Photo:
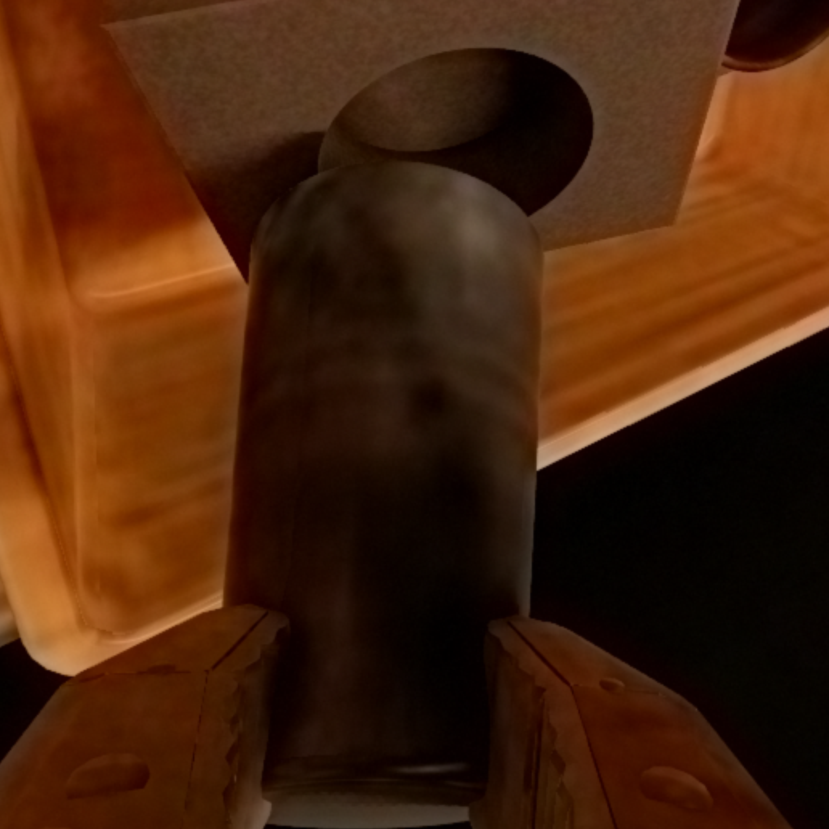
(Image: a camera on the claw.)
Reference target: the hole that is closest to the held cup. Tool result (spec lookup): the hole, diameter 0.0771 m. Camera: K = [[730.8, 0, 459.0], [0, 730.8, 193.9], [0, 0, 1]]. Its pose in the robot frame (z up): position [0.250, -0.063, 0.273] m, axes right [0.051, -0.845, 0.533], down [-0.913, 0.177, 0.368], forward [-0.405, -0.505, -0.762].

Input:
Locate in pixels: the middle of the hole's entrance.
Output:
(458, 160)
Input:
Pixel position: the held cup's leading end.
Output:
(399, 270)
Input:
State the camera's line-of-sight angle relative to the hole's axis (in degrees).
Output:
50 degrees
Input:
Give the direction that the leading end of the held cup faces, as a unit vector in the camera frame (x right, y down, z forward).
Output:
[-0.02, -0.69, 0.73]
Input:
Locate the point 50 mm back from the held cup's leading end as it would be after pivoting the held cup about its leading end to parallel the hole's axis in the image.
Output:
(433, 462)
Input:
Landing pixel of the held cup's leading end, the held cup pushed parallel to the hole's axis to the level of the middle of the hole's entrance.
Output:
(385, 195)
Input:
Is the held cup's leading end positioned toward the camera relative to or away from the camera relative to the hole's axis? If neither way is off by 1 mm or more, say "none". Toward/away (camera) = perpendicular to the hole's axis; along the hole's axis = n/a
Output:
away
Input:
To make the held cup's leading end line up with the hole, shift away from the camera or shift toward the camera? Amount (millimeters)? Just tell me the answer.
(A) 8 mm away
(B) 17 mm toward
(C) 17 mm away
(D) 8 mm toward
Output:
D
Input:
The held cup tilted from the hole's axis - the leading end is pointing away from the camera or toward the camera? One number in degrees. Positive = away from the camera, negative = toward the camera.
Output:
9
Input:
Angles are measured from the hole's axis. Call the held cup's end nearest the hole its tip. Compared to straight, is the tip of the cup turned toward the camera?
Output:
No
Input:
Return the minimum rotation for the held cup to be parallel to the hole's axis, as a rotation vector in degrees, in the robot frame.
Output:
[10, -4, 7]
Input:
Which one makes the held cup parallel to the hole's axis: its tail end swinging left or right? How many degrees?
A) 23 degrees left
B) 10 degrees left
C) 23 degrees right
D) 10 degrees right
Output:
D
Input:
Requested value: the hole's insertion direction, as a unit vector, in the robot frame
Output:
[0.44, -0.28, -0.85]
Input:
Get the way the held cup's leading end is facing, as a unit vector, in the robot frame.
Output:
[0.33, -0.47, -0.82]
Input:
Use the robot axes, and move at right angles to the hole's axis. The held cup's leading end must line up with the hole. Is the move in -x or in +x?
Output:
+x
